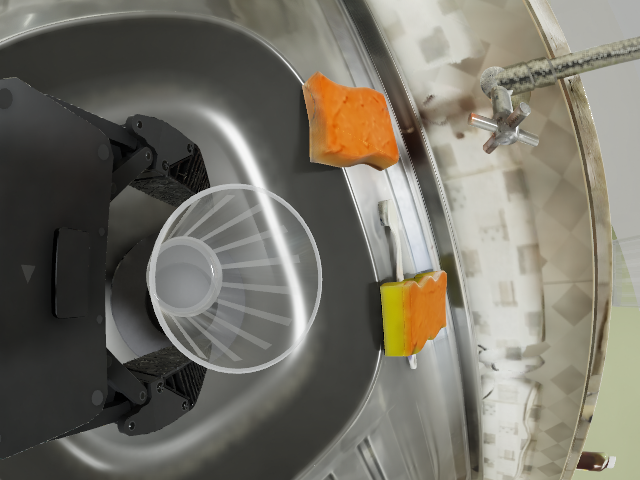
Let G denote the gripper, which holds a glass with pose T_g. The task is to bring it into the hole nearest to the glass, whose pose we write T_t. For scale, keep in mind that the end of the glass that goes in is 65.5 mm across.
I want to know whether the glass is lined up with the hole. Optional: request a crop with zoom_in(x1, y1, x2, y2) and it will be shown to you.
zoom_in(60, 150, 310, 400)
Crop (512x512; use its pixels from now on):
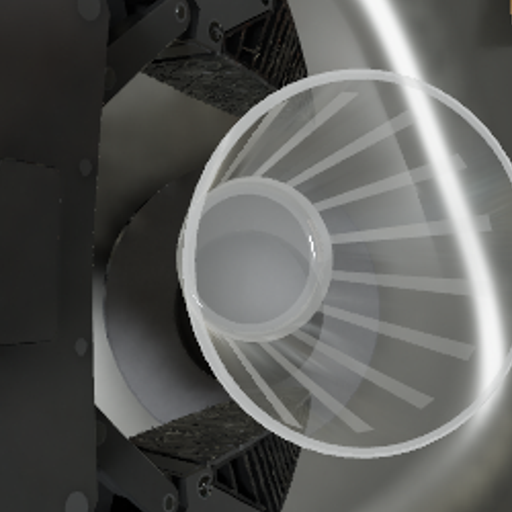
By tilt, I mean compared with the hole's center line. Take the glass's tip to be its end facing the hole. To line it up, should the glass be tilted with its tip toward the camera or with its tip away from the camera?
Tilt it 3° with its tip toward the camera.
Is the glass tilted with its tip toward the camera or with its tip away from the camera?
It's tilted 3° with its tip away from the camera.
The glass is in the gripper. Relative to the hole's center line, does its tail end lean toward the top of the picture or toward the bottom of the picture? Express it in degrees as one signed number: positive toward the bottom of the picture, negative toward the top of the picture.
1
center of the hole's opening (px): [251, 310]
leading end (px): [250, 259]
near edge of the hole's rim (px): [175, 298]
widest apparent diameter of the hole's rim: 159 px
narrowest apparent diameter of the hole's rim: 148 px
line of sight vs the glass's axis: 13°
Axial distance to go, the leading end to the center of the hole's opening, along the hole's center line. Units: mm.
Can't tell exactly at this size: roughly 0 to 8 mm. A closer look would settle it.
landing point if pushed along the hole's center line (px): [248, 259]
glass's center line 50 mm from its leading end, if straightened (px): [290, 259]
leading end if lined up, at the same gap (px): [253, 310]
